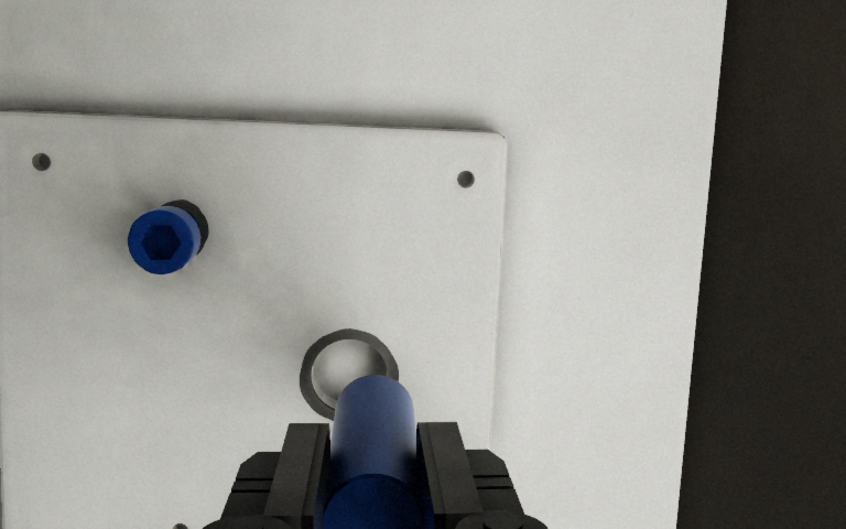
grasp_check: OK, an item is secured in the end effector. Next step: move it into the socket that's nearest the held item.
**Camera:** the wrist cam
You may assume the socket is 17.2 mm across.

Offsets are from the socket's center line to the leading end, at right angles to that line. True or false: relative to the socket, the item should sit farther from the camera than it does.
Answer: False
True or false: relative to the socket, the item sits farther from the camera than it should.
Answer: True
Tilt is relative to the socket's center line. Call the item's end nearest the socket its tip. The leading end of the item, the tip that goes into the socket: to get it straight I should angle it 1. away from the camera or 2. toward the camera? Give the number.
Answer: 1
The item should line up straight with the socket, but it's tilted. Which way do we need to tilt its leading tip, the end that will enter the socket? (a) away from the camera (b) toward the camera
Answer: a
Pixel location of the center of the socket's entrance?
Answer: [349, 376]
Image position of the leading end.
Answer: [374, 411]
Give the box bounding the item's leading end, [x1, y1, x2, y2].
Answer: [335, 373, 414, 448]
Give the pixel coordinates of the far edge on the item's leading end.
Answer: [373, 448]
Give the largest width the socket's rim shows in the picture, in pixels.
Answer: 77 px
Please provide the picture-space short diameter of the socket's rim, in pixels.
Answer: 73 px
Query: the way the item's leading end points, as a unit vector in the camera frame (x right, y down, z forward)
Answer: [-0.04, -0.20, 0.98]
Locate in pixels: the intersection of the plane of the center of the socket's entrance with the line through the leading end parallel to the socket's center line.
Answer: [374, 387]
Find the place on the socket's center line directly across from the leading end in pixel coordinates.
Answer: [347, 399]
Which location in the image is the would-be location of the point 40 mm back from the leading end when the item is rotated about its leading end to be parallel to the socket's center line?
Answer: [375, 491]
